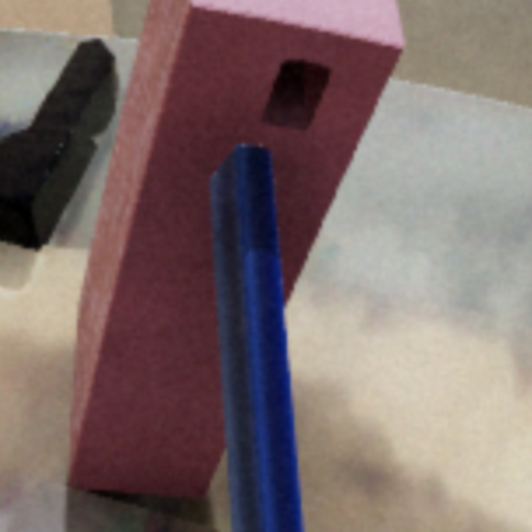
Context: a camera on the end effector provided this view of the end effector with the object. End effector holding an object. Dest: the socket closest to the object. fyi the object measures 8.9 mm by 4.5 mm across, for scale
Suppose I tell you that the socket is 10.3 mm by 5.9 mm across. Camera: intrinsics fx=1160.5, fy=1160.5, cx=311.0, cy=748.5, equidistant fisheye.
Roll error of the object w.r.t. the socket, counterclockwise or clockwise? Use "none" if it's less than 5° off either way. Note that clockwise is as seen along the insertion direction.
Clockwise

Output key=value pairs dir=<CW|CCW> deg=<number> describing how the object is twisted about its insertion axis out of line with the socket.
dir=CW deg=9

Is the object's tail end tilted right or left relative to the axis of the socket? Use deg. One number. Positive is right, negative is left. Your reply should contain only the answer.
1

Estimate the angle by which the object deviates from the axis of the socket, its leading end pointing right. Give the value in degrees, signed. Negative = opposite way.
-1

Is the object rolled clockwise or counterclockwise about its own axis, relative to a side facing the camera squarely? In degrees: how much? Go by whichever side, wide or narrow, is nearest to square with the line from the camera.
26° clockwise

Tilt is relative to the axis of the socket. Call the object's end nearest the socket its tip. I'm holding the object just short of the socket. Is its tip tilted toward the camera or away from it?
Toward the camera.

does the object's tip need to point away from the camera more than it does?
yes

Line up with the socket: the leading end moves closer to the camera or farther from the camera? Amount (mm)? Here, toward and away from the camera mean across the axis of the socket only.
6.6 mm closer

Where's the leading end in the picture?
(239, 164)

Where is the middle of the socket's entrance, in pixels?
(296, 94)

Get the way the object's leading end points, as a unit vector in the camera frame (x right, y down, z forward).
[-0.08, -0.99, 0.10]

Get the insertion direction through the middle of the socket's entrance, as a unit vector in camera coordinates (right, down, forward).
[-0.06, -0.94, 0.34]

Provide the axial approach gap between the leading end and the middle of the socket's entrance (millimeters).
4.5

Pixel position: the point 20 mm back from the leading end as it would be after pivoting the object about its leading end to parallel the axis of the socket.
(244, 286)

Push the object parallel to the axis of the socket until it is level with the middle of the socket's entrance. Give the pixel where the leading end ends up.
(239, 140)
